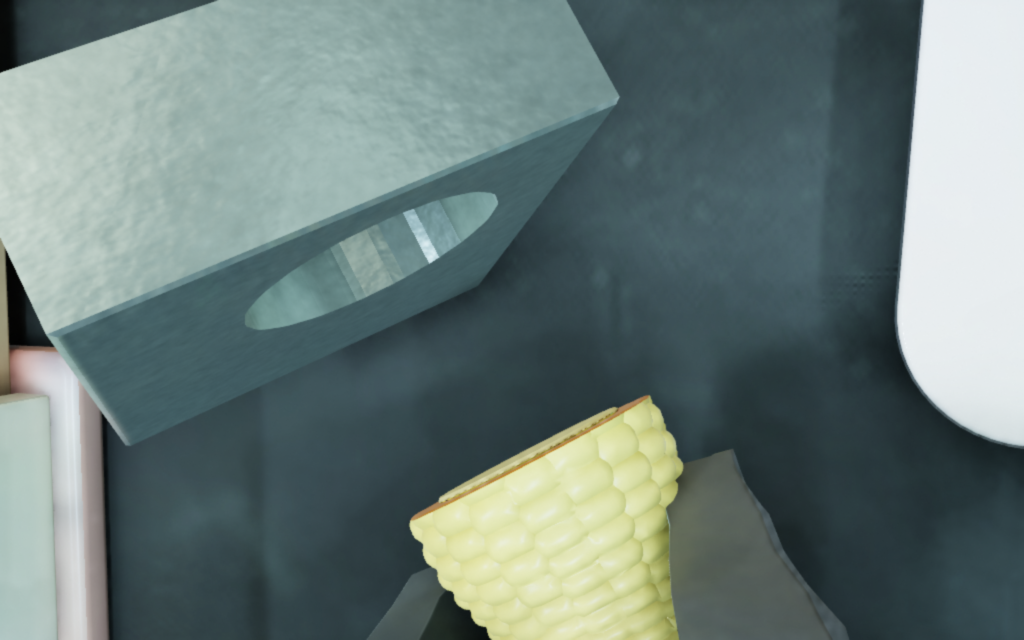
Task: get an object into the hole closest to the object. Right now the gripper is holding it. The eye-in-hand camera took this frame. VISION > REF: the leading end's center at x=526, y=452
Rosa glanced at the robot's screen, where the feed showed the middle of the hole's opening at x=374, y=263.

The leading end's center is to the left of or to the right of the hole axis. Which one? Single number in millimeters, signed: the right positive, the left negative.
7
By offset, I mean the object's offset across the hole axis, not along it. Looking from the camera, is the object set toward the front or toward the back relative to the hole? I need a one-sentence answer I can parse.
It is set toward the front.
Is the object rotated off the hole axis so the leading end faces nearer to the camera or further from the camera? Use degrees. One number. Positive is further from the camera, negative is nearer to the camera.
-1
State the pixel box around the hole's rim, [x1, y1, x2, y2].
[244, 192, 497, 329]
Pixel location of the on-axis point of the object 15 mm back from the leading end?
x=576, y=548
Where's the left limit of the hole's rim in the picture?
x=248, y=327
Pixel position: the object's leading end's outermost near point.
x=531, y=454
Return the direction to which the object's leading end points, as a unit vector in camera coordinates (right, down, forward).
[-0.46, -0.88, 0.09]
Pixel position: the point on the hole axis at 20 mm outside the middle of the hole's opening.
x=436, y=384
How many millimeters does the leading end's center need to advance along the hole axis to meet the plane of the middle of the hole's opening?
35 mm
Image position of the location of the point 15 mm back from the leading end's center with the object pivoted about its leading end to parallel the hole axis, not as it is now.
x=576, y=548
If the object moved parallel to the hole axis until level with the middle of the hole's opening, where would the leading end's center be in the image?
x=415, y=237
